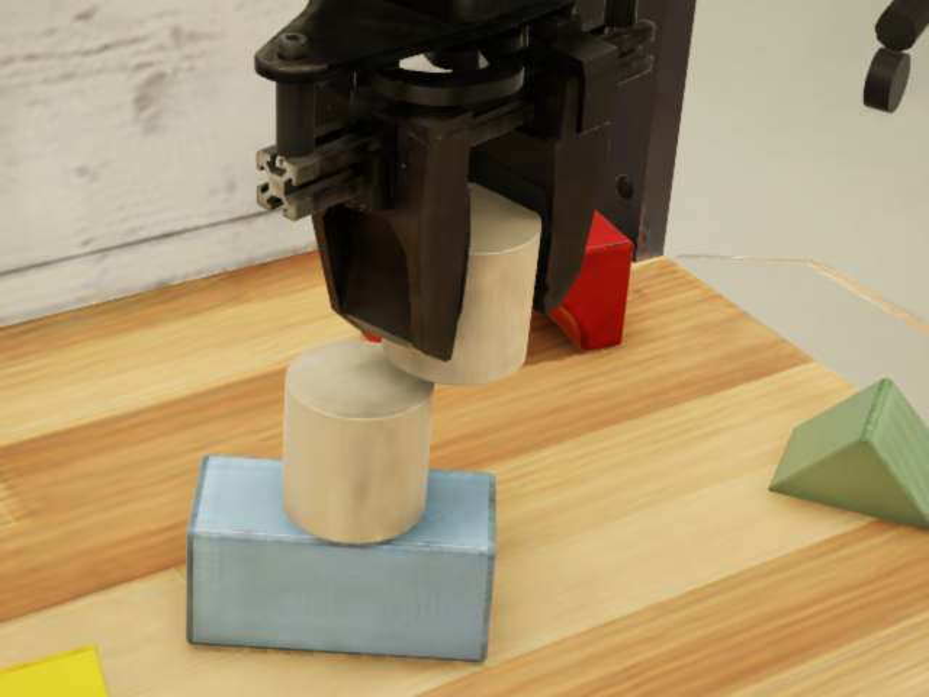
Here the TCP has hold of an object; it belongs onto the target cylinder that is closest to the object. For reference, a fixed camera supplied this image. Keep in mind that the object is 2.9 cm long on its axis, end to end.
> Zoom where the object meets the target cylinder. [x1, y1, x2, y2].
[80, 80, 650, 650]
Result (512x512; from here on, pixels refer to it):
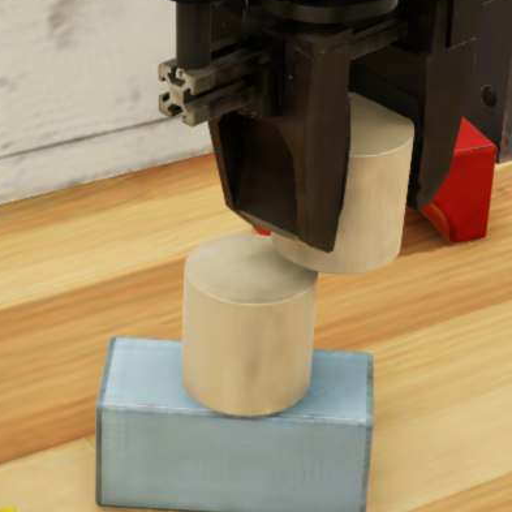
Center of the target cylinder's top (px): (251, 266)
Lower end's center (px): (335, 240)
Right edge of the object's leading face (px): (400, 245)
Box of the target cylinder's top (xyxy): [183, 232, 318, 303]
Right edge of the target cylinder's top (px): (318, 271)
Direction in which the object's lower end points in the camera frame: [-0.09, 0.85, 0.52]
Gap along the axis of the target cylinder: 2.4 mm
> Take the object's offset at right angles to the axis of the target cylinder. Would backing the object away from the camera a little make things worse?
Yes
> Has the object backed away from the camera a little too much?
Yes
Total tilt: 1.2°
